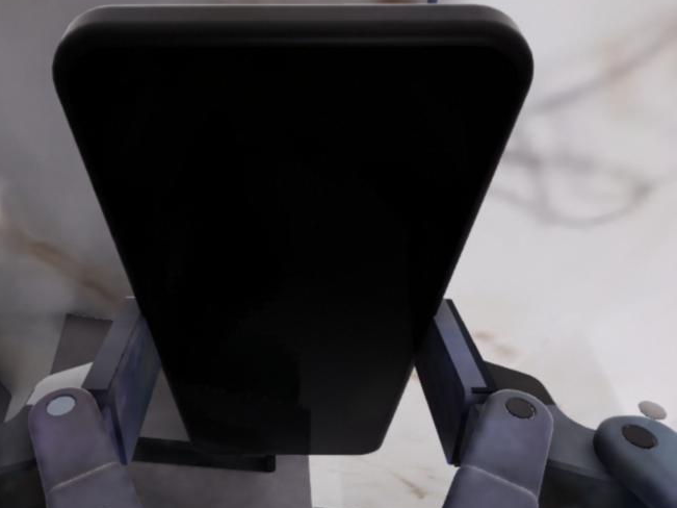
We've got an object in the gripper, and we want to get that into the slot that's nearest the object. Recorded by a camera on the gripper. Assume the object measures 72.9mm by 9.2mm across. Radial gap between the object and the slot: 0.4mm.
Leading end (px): (286, 445)
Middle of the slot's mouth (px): (192, 453)
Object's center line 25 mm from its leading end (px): (286, 420)
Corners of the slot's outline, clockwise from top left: (104, 433), (275, 450), (276, 473), (99, 458)
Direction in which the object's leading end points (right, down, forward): [0.01, 0.64, 0.77]
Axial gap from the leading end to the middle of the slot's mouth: 25.4 mm
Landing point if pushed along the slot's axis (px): (265, 465)
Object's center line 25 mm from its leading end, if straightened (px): (310, 421)
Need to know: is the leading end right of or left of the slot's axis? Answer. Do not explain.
Right
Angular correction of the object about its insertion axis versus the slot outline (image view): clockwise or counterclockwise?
counterclockwise
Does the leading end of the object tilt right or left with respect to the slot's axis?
Right
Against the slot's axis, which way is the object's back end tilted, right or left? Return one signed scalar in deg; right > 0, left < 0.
-20
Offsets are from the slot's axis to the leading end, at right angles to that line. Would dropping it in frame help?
No
